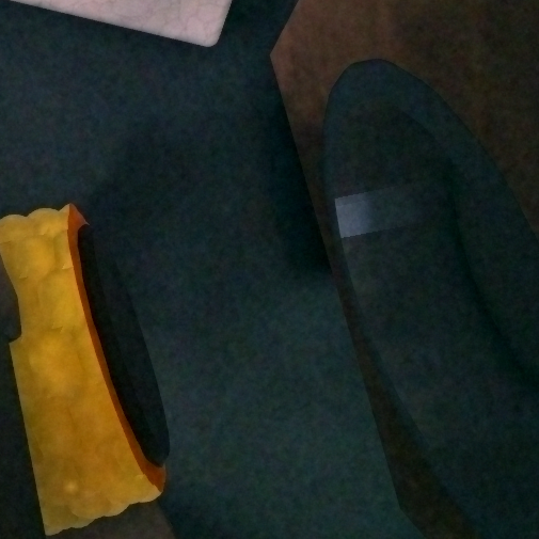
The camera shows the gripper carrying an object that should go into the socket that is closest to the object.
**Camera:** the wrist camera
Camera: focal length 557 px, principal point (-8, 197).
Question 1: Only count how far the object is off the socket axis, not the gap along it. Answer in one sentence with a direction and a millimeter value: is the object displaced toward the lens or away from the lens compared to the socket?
It is displaced 6.0 mm away from the lens.
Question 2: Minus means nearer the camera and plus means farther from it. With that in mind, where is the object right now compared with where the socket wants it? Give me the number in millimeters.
+6.0 mm
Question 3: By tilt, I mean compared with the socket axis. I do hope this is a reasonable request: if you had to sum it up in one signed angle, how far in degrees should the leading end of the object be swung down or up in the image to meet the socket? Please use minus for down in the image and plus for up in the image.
-6°
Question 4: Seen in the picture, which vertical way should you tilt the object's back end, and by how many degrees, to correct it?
Up, 6°
